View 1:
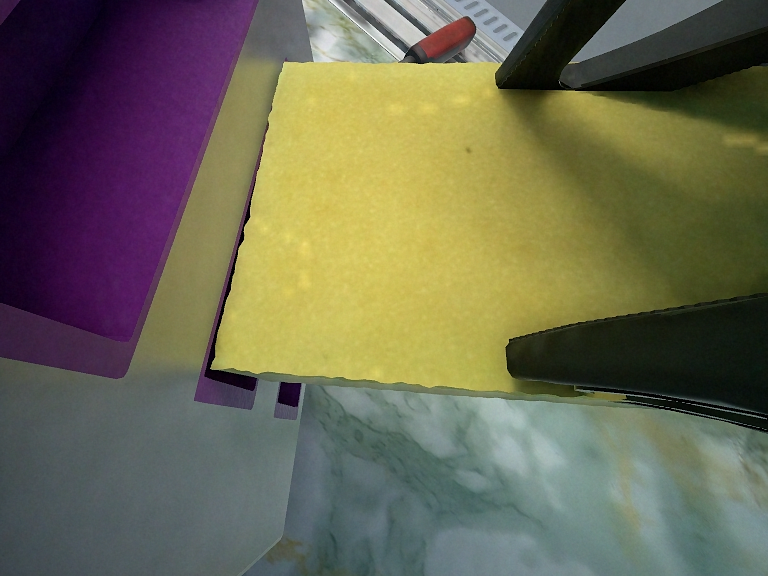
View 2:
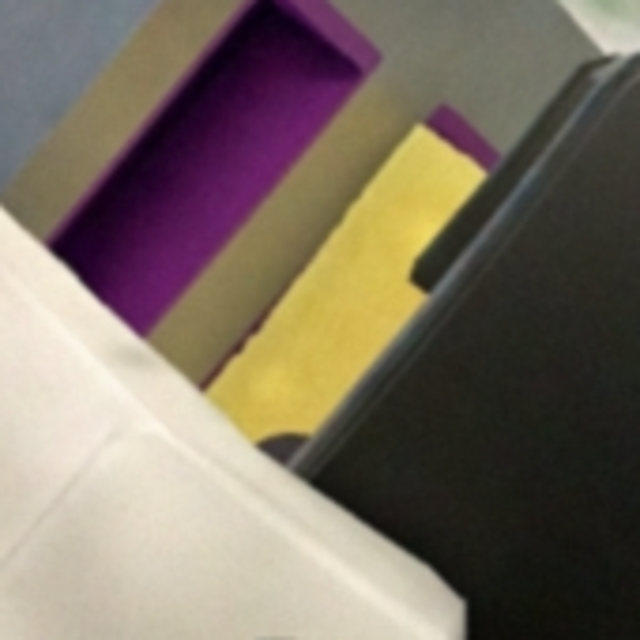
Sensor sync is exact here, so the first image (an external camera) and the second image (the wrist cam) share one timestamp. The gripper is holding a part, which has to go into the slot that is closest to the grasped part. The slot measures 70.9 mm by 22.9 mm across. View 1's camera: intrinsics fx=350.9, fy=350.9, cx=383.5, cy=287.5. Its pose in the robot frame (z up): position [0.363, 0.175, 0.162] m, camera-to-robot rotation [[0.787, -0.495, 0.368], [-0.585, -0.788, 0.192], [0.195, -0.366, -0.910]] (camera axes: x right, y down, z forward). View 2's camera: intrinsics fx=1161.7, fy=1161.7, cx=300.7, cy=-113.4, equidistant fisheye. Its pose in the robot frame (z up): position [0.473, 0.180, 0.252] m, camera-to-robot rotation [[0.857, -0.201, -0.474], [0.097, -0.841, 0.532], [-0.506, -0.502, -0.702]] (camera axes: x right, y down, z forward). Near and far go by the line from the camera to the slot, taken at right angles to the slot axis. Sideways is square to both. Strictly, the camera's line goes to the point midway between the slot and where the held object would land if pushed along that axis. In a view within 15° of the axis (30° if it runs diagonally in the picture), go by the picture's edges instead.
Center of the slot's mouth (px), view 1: (269, 223)
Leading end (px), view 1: (270, 216)
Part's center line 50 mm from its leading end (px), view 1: (504, 224)
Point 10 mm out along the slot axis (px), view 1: (314, 226)
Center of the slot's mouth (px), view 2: (327, 322)
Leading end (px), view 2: (323, 317)
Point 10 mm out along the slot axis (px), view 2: (358, 357)
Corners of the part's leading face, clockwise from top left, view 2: (417, 120), (494, 176), (239, 485), (146, 452)
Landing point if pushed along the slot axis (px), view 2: (321, 315)
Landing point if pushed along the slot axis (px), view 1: (267, 216)

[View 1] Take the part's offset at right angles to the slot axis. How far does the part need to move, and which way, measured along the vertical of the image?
2 mm toward the bottom

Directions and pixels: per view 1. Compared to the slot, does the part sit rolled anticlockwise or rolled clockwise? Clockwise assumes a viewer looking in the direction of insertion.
Anticlockwise

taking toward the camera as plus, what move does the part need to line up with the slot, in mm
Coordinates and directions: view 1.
-1 mm

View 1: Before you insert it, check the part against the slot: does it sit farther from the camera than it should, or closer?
Closer

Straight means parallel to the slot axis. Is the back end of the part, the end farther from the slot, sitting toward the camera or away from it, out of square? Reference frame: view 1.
Toward the camera

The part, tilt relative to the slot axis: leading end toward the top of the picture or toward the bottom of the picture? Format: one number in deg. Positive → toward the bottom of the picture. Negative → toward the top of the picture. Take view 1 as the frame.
1
